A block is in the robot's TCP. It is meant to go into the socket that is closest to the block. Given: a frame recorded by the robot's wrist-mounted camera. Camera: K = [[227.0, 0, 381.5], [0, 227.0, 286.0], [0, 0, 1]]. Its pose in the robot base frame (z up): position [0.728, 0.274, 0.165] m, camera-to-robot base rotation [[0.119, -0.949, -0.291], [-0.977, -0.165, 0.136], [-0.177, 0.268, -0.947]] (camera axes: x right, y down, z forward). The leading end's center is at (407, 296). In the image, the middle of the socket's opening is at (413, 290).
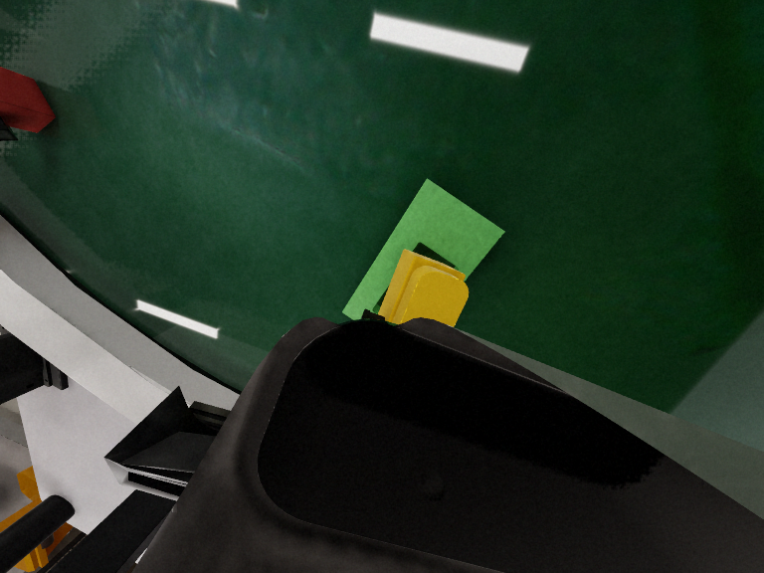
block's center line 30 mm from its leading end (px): (415, 311)
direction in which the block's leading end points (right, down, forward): [-0.06, -0.26, 0.96]
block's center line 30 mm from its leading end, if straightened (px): (403, 312)
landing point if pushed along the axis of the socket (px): (408, 291)
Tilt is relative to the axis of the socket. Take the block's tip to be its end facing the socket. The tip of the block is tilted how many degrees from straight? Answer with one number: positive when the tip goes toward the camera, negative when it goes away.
-3.0°
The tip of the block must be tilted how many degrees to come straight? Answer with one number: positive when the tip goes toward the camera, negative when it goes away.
+3.0°
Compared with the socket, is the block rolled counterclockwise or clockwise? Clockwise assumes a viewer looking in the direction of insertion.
counterclockwise
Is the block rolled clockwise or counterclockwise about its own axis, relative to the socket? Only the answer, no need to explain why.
counterclockwise
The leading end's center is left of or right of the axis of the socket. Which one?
left
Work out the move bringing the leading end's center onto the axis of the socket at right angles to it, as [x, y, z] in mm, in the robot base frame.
[1.1, -3.4, 0.0]
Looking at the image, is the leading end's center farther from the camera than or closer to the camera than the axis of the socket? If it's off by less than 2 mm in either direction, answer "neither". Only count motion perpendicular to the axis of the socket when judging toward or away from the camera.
neither
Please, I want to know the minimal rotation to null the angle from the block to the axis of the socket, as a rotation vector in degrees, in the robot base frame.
[-14, -2, 0]
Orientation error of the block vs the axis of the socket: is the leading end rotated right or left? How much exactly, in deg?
left, 13.4 deg
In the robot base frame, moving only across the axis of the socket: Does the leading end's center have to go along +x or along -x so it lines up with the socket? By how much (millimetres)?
+x, 1.1 mm
